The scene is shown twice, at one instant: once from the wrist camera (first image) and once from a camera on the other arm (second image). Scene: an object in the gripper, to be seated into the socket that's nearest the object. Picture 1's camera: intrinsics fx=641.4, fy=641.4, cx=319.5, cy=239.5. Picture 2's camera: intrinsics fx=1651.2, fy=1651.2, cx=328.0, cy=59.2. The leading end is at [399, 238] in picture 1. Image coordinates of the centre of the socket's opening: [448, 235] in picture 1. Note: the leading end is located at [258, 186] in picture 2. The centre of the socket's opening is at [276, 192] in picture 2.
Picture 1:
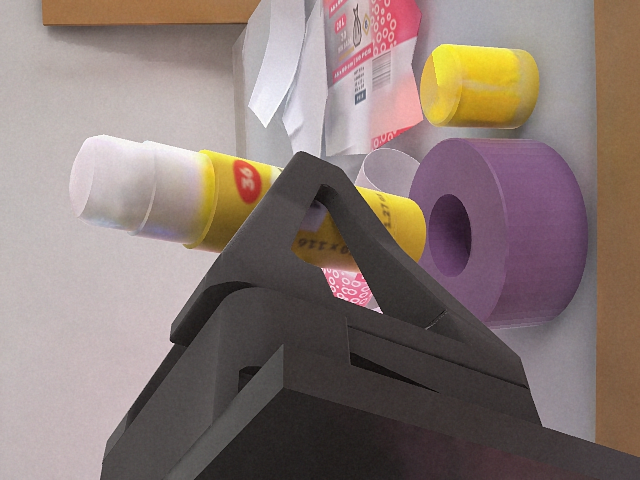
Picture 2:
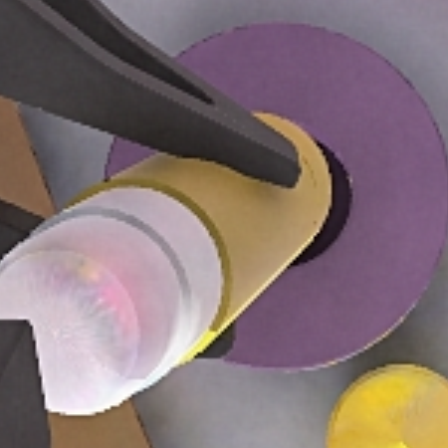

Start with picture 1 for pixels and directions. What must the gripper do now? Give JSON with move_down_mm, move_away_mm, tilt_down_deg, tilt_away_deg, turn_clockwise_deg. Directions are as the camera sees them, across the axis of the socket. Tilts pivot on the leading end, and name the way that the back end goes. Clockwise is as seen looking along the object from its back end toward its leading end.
{"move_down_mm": -0.1, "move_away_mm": 2.1, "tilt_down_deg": 10, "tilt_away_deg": 16, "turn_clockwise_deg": 0}
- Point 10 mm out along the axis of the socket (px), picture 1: [420, 236]
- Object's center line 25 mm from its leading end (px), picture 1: [334, 225]
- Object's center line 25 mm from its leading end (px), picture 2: [220, 213]
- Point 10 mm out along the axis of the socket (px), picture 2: [273, 186]
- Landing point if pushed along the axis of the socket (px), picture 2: [265, 197]
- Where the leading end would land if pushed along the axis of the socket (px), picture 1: [452, 235]
